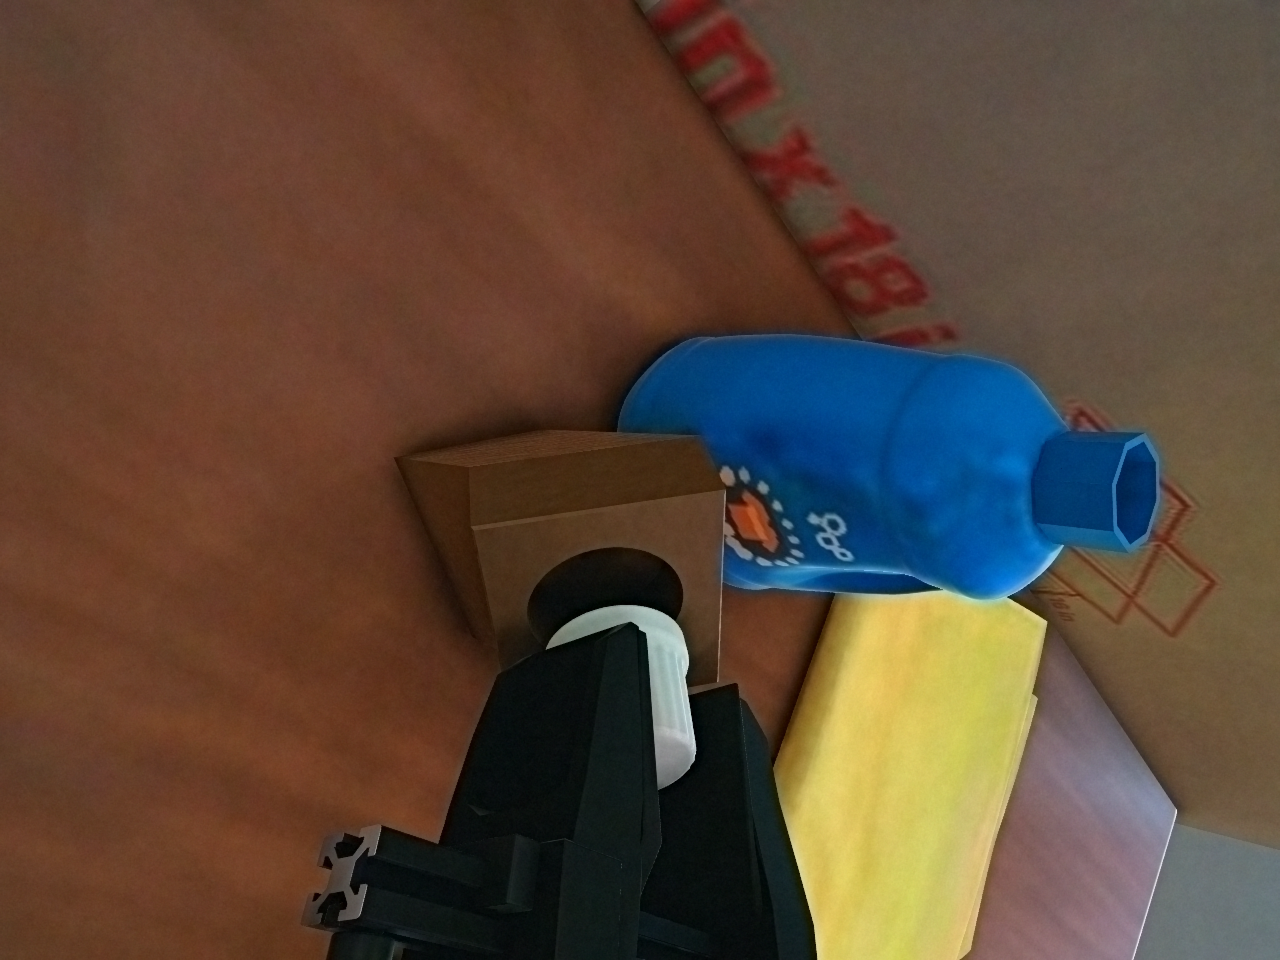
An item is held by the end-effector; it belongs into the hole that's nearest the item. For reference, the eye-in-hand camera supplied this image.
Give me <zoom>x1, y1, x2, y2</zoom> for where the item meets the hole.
<zoom>500, 490, 800, 790</zoom>
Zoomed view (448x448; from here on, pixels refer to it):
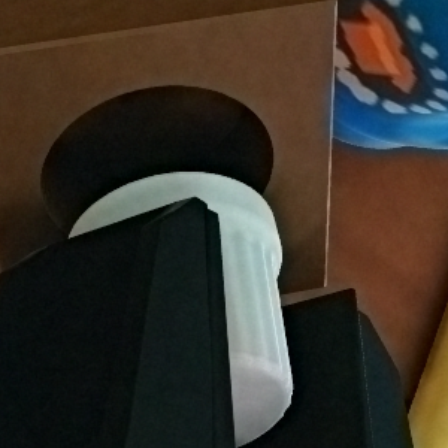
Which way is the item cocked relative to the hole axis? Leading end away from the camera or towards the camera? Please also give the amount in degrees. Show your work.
If it were straight, the item would be seen about 49° from end-on
It's seen about 53° from end-on
Its tail end leans 53 - 49 = 4° away from the camera, so its leading end points towards the camera
Answer: Towards, 4 deg
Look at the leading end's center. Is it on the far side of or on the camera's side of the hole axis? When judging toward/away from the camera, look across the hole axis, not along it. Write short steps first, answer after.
Leading end at x=170, y=237, hole at x=158, y=175
Gap along the axis ≈ 4.6 mm
Pushed straight in, it lands at x=164, y=209
Its miss has a component of 34.5 px away from the camera
Scale that way ≈ 5.57 px/mm
Offset = 34.5 / 5.57 = 6.2 mm
Answer: Far side
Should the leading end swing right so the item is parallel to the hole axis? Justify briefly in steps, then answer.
Leading end at x=170, y=237
10 mm back along its center line: x=182, y=306
If it were straight, that would be at x=184, y=301
The difference has a component of 2.6 px left
At about 8.62 px/mm, that's 2.6 / 8.62 = 0.3 mm
Its tail end leans asin(0.3 / 10) = 2° that way, so its leading end points right
Answer: No
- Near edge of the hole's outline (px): x=140, y=89
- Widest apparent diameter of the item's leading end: 210 px
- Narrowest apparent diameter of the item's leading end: 128 px
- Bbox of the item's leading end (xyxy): [64, 167, 272, 299]
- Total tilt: 5 deg
